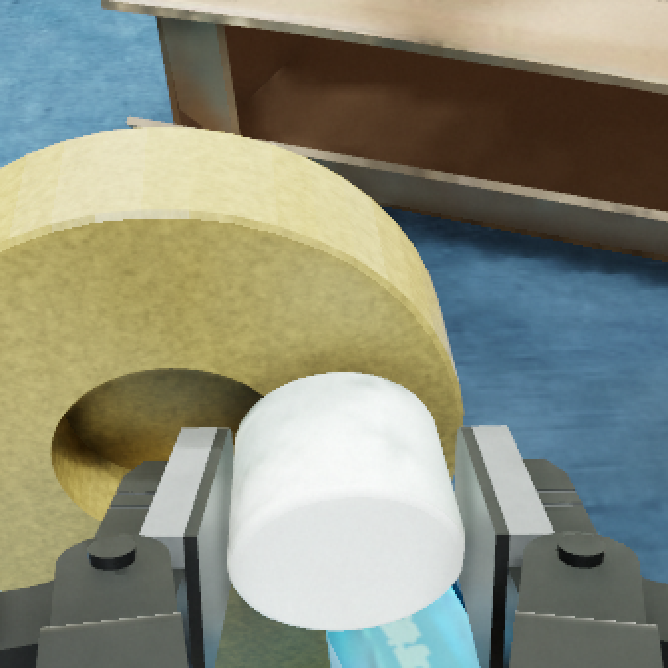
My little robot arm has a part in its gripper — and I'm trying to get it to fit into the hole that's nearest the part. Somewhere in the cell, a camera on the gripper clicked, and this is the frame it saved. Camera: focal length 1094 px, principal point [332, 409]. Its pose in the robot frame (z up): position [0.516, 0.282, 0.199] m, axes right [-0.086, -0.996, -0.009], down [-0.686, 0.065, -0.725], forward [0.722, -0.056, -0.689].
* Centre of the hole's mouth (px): [175, 459]
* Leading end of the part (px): [335, 442]
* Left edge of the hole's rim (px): [52, 465]
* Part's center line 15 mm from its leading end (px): [343, 519]
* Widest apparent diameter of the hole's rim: 246 px
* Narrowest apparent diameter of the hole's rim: 170 px
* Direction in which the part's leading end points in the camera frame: [-0.07, -0.72, 0.69]
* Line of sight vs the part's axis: 47.7°
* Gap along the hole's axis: 3.2 mm
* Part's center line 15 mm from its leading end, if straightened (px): [344, 516]
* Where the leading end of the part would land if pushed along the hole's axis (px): [333, 428]
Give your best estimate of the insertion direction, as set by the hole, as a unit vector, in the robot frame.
[1.00, 0.00, 0.00]
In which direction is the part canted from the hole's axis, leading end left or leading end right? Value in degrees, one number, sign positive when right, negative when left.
0.7
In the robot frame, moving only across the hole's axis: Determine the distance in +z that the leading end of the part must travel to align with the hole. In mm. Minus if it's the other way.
-4.6
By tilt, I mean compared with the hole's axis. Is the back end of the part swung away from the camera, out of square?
Yes
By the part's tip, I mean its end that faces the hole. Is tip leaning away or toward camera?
toward
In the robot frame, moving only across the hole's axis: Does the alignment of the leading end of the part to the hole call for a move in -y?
No
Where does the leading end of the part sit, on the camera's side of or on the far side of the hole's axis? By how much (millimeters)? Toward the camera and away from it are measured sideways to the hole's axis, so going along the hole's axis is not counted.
5.2 mm to the camera's side
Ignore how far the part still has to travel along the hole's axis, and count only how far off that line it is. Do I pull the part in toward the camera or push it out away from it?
Push it out away from the camera, 5.2 mm.
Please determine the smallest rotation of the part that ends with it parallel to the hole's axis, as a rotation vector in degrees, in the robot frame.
[0, 2, 1]
